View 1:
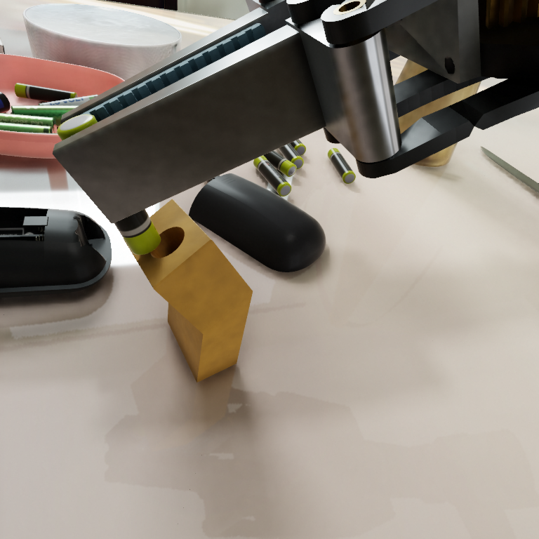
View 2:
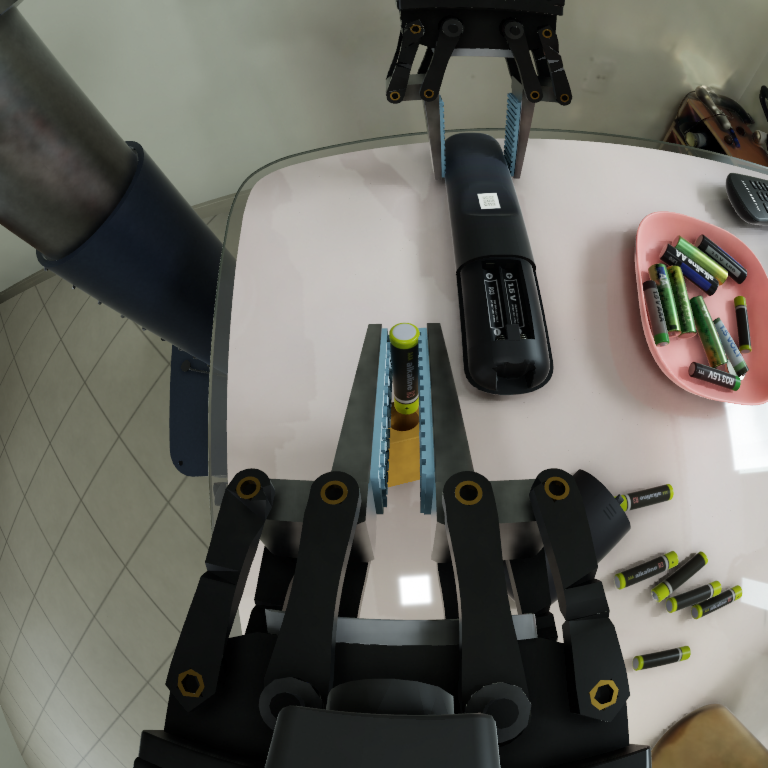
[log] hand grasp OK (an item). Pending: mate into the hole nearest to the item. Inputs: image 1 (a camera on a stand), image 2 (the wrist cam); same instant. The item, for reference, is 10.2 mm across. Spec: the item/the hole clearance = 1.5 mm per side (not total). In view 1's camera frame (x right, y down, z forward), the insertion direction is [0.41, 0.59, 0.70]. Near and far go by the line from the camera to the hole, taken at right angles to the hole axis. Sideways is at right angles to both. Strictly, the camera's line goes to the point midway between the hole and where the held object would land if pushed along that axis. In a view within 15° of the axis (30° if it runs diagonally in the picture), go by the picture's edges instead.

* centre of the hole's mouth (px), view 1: (167,242)
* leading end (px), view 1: (148,247)
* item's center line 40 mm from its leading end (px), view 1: (83,137)
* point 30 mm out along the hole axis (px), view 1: (104,173)
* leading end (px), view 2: (406,406)
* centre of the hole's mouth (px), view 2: (403,419)
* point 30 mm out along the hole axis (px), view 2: (399,361)
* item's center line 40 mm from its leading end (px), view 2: (404,340)
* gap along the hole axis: 1 mm
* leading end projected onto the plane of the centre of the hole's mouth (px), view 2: (406,408)
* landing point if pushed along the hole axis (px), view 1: (150,249)
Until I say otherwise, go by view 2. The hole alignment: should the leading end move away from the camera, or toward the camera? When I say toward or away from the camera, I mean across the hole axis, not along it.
toward
